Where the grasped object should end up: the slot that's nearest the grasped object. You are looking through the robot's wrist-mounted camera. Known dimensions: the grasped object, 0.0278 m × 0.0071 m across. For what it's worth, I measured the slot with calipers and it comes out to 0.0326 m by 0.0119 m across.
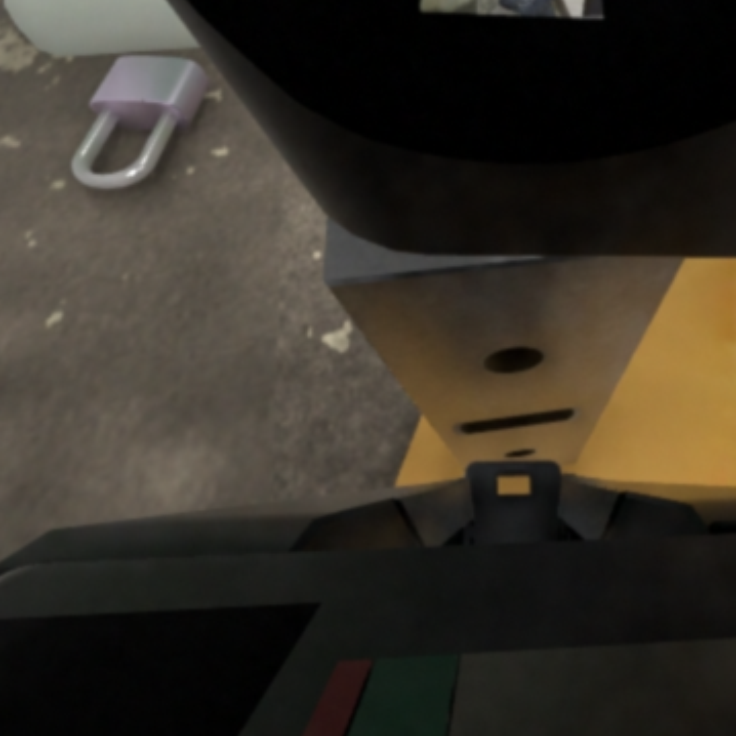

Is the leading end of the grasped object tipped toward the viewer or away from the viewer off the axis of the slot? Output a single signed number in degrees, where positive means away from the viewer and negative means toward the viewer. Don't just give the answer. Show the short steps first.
If it were straight, the grasped object would be seen about 79° from end-on
It's seen about 81° from end-on
Its rear end leans 81 - 79 = 2° away from the viewer, so its leading end points toward the viewer
Answer: -2

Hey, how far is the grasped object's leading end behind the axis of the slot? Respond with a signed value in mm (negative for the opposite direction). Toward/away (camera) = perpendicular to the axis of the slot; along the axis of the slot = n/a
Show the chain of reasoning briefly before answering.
Leading end at (513, 460), slot at (517, 421)
Gap along the axis ≈ 12.2 mm
Pushed straight in, it lands at (507, 414)
Its miss has a component of 8.4 px toward the viewer
Scale that way ≈ 1.05 px/mm
Offset = 8.4 / 1.05 = 8.0 mm
Answer: -8.0

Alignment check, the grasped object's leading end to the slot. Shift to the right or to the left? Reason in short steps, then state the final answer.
Leading end at (513, 460), slot at (517, 421)
Gap along the axis ≈ 12.2 mm
Pushed straight in, it lands at (507, 414)
Its miss has a component of 9.1 px to the left
Scale that way ≈ 3.65 px/mm
Offset = 9.1 / 3.65 = 2.5 mm
Answer: right

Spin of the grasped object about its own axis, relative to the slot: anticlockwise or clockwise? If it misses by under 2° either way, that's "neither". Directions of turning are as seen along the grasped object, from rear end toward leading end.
clockwise

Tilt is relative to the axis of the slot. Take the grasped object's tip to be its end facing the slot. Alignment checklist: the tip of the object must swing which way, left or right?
left

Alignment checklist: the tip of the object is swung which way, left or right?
right

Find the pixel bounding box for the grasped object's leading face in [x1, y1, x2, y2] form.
[466, 457, 558, 463]

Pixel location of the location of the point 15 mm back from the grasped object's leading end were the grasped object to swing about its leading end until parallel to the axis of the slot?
(521, 523)
